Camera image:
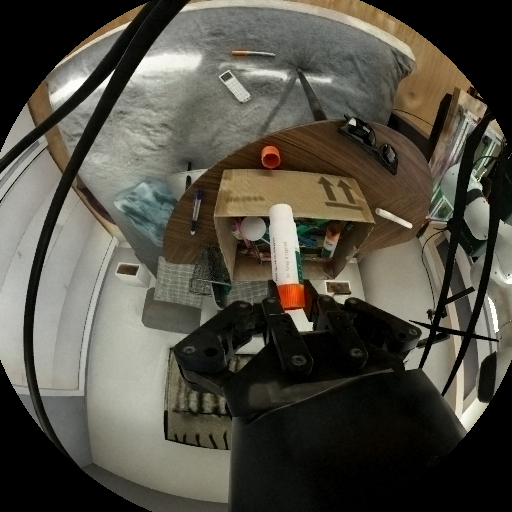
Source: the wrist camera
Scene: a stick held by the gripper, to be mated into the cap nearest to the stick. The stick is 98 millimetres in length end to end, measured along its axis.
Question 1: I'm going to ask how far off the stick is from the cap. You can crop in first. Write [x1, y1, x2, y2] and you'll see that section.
[180, 110, 380, 310]
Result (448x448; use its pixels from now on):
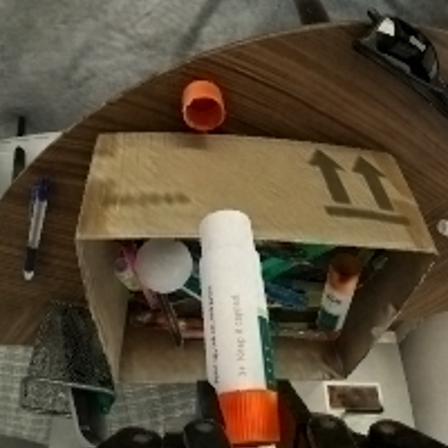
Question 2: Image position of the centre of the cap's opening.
[204, 114]
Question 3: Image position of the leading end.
[225, 225]
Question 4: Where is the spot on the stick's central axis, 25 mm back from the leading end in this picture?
[230, 272]
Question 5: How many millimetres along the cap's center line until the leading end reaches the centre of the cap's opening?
Can't tell exactly from this far: probably 80 to 109 mm. A closer look would settle it.
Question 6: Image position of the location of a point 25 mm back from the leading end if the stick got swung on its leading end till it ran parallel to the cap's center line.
[229, 267]
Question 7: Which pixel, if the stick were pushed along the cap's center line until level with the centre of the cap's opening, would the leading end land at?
[209, 110]
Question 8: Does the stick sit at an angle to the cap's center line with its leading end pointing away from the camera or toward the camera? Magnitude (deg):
9° toward
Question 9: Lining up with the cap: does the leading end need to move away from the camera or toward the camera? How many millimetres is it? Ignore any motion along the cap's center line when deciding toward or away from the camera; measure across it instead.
2.0 mm away
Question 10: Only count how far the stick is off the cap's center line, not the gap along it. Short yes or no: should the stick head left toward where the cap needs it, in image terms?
Yes
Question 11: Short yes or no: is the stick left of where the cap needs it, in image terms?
No
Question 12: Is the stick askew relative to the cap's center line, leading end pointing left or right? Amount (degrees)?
0°
